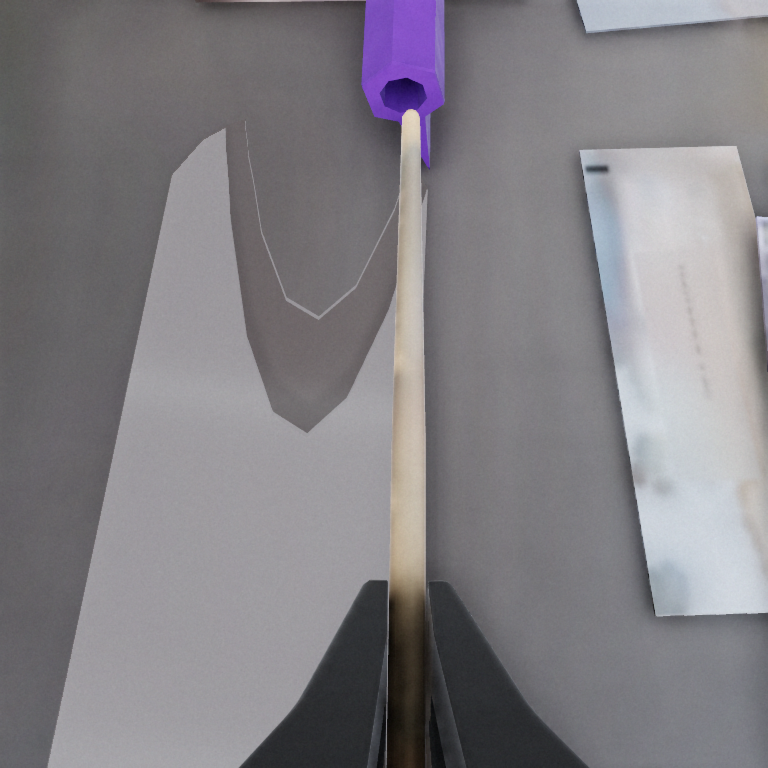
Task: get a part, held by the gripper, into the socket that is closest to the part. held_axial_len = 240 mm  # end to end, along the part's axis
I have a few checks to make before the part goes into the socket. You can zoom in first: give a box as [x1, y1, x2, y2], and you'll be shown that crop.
[310, 30, 550, 270]
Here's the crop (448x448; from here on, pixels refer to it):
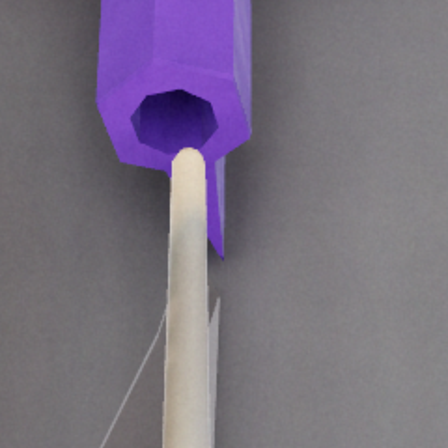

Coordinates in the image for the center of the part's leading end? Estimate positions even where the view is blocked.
(188, 154)

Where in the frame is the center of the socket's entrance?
(174, 122)

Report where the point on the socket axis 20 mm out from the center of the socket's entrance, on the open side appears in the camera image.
(170, 287)

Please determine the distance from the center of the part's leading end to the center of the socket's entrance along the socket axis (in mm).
5.9

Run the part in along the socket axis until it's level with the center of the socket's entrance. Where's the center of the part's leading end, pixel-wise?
(189, 107)

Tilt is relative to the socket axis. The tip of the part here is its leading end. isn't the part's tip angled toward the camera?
yes

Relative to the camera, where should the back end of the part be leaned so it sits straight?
Toward the camera

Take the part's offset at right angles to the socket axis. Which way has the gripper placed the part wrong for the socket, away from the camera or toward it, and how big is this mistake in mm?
Toward the camera, 2.0 mm.

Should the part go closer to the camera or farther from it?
Farther

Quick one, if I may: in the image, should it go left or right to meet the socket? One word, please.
left

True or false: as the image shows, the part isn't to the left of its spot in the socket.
True
